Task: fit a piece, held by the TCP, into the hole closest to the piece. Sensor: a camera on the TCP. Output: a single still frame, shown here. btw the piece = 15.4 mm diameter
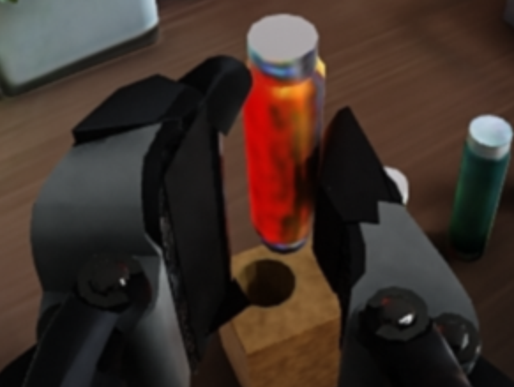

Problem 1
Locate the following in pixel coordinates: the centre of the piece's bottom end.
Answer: (284, 233)
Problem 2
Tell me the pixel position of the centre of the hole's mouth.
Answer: (266, 282)
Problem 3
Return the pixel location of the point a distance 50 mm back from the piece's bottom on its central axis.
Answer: (283, 89)
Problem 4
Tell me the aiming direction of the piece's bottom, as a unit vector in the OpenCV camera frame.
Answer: [0.00, 0.62, 0.79]
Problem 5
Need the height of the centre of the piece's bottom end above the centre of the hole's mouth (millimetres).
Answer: 22 mm
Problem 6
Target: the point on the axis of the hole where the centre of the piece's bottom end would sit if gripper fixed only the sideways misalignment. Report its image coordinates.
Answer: (262, 234)
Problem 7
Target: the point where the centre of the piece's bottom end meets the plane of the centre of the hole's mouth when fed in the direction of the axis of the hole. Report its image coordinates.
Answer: (286, 281)
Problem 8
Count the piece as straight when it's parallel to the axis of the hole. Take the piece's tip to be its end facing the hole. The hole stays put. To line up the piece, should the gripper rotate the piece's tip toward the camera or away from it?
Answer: Rotate the tip 6° toward the camera.
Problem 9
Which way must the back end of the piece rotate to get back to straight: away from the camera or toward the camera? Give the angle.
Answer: Away from the camera, 6°
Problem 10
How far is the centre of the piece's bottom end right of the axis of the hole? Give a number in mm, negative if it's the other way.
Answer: +5
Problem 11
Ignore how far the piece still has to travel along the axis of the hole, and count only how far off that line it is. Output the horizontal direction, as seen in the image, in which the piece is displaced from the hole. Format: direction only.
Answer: right
